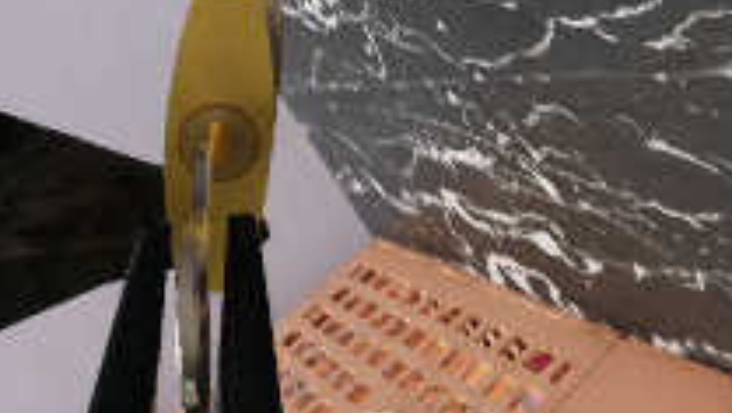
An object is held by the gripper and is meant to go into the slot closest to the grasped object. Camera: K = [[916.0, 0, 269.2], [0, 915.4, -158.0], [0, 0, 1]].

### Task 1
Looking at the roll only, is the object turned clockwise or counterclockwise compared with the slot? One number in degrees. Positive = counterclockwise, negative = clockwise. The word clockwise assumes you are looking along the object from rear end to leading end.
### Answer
9
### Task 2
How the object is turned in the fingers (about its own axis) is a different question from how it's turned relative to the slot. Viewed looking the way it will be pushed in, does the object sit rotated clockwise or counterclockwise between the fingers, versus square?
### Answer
counterclockwise
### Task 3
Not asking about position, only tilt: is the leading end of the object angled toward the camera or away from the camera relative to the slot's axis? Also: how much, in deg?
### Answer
toward, 5°
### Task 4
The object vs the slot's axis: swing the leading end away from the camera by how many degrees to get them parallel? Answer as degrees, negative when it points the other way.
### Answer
5
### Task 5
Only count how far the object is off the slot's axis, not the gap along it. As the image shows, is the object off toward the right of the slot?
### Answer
No
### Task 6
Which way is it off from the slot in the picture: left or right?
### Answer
Left
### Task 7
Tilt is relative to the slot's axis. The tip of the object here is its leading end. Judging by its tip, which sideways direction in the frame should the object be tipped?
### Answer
Right
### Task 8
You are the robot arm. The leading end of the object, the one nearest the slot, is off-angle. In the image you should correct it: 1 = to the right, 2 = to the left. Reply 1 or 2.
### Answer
1
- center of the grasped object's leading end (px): [204, 149]
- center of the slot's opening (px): [218, 143]
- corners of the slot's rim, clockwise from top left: [211, 122], [227, 123], [225, 164], [208, 163]
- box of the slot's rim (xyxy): [208, 122, 227, 164]
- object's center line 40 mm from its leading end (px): [191, 379]
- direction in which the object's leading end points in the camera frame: [-0.04, -0.24, 0.97]
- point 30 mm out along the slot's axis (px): [190, 266]
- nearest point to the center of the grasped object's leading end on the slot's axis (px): [215, 153]
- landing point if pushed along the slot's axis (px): [206, 140]
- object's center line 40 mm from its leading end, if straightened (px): [156, 340]
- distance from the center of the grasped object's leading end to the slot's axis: 2 mm
